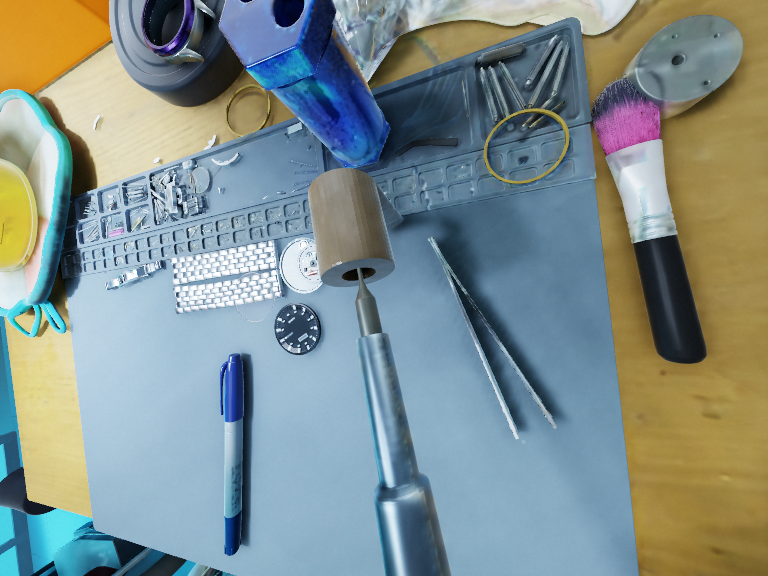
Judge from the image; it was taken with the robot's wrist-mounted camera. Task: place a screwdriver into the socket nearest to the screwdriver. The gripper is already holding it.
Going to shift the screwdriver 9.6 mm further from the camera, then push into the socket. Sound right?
No. Swing the screwdriver's rear end 5.5 degrees further from the camera, pivoting on its leading end. Then make that move, and push it straight in.
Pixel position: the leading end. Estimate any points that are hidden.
[358, 267]
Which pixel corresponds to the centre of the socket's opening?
[358, 274]
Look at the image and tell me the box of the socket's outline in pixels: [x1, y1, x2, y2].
[341, 267, 375, 280]
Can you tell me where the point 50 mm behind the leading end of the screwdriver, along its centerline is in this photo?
[405, 508]
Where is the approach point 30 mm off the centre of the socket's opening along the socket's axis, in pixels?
[379, 378]
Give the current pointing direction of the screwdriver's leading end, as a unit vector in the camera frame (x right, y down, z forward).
[-0.21, -0.91, 0.36]
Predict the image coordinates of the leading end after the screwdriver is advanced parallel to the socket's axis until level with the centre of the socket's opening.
[357, 262]
